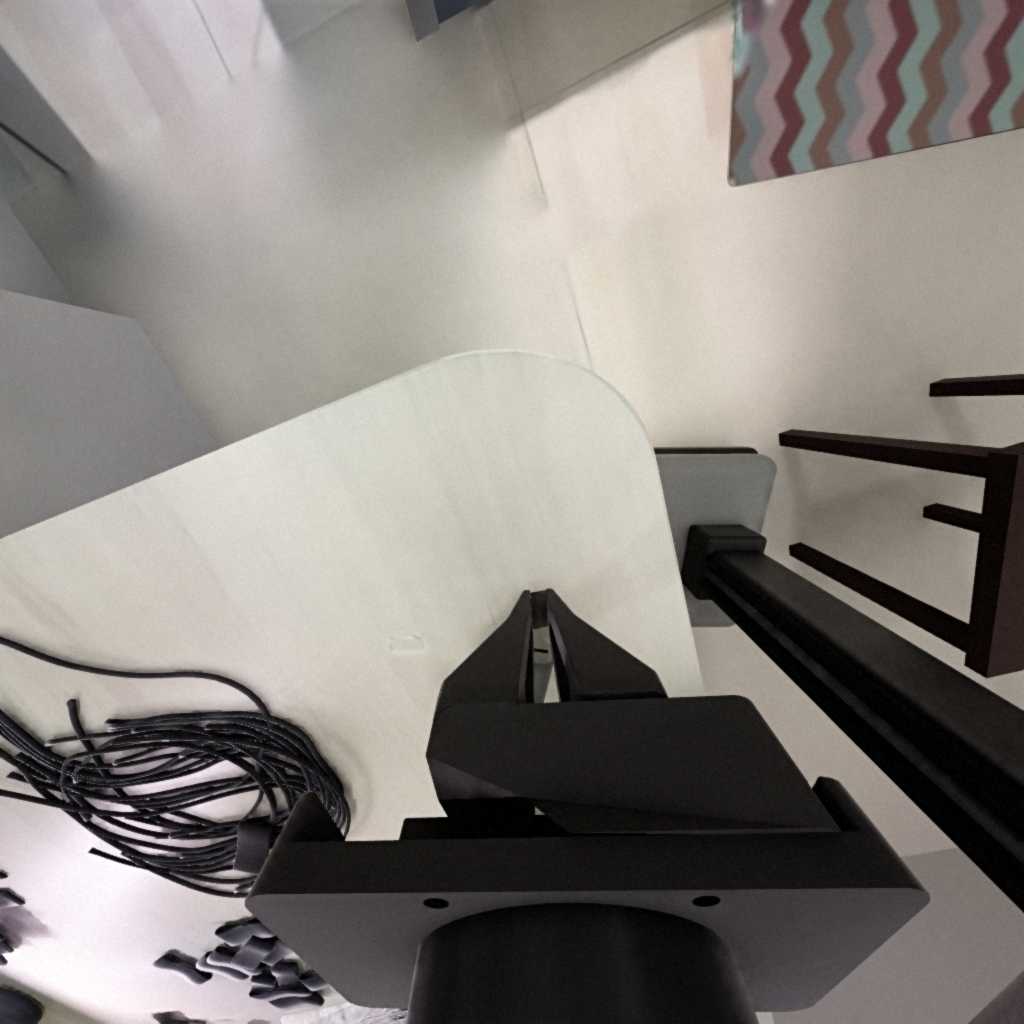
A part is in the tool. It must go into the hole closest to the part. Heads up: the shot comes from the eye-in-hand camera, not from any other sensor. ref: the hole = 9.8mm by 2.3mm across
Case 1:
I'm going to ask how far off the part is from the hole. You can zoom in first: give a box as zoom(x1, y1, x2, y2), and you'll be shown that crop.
zoom(470, 570, 580, 680)
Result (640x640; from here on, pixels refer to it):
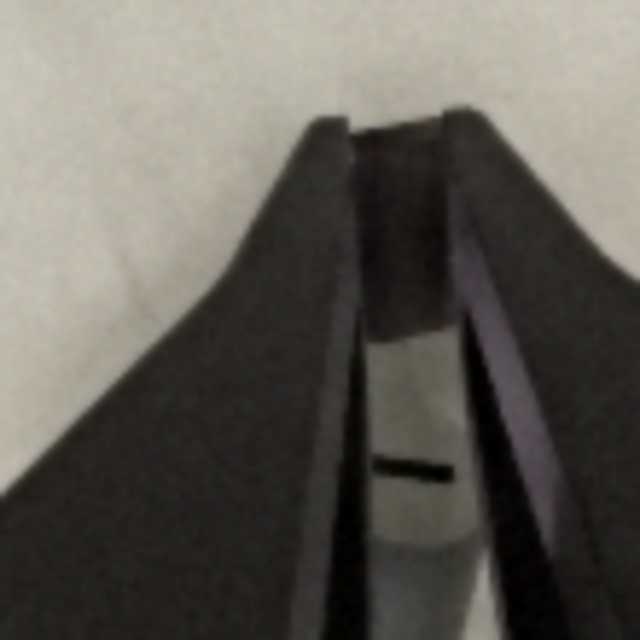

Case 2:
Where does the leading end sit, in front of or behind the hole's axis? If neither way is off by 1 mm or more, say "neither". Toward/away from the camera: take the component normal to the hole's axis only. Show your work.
Leading end at (411, 333), hole at (400, 468)
Gap along the axis ≈ 16.0 mm
Pushed straight in, it lands at (377, 485)
Its miss has a component of 22.7 px toward the viewer
Scale that way ≈ 8.15 px/mm
Offset = 22.7 / 8.15 = 2.8 mm
Answer: In front

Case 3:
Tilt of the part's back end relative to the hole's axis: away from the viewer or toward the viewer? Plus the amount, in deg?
5 degrees toward

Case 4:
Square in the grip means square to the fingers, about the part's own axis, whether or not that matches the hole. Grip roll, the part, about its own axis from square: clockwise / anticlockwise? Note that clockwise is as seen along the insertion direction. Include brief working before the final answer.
Across its leading end, its midline runs from (362, 342) to (460, 323)
Square in the fingers, that would run from (361, 336) to (461, 329)
So it's rolled about 9° anticlockwise
Answer: Anticlockwise

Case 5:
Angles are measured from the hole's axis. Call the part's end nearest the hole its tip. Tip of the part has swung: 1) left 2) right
2

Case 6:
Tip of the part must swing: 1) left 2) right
1

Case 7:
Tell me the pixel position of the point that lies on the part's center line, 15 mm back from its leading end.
(397, 183)

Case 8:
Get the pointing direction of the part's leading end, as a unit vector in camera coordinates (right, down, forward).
[0.11, 0.93, 0.35]

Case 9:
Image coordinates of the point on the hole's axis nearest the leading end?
(434, 317)
